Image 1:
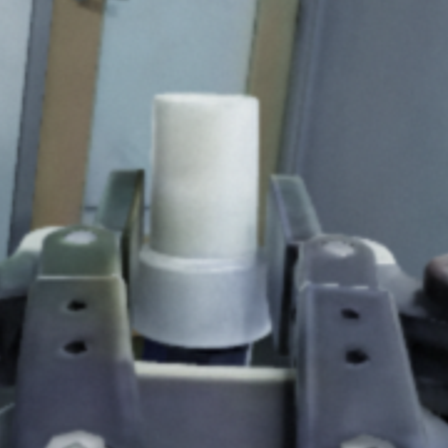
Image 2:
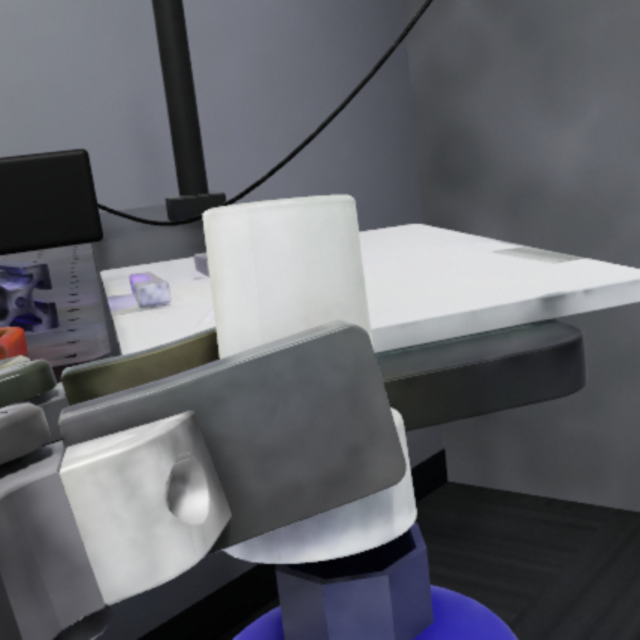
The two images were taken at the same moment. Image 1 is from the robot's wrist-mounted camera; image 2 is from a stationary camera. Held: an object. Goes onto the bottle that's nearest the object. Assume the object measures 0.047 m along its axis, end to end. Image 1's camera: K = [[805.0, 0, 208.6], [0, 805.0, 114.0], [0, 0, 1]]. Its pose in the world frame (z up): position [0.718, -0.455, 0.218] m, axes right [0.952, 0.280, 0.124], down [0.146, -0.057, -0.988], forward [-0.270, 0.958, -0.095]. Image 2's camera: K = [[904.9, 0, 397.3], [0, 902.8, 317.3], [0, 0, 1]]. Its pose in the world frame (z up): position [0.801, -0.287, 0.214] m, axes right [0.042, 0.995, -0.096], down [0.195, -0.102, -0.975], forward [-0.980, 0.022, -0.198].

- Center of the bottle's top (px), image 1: x=199, y=334
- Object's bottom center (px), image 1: x=201, y=323
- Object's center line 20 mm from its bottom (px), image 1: x=203, y=228
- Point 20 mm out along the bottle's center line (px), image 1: x=211, y=243
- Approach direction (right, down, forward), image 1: [-0.12, 0.99, 0.09]
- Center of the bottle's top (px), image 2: x=349, y=545
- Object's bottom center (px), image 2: x=318, y=527
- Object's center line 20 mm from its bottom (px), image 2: x=302, y=392
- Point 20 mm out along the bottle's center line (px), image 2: x=334, y=416
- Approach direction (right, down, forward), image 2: [0.10, 0.98, 0.20]
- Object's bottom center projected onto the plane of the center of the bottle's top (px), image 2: x=321, y=552
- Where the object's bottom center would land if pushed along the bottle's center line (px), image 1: x=199, y=342
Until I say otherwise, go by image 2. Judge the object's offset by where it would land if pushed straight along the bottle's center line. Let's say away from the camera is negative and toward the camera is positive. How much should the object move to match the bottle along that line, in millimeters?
-0.9 mm
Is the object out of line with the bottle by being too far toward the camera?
Yes
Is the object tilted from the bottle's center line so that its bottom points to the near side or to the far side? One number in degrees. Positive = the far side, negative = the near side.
-6.1
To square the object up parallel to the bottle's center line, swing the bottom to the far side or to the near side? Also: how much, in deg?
6.1 deg to the far side
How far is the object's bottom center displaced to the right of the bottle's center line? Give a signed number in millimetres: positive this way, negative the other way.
-4.1
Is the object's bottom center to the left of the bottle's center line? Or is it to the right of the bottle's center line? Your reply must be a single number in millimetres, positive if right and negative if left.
-4.1
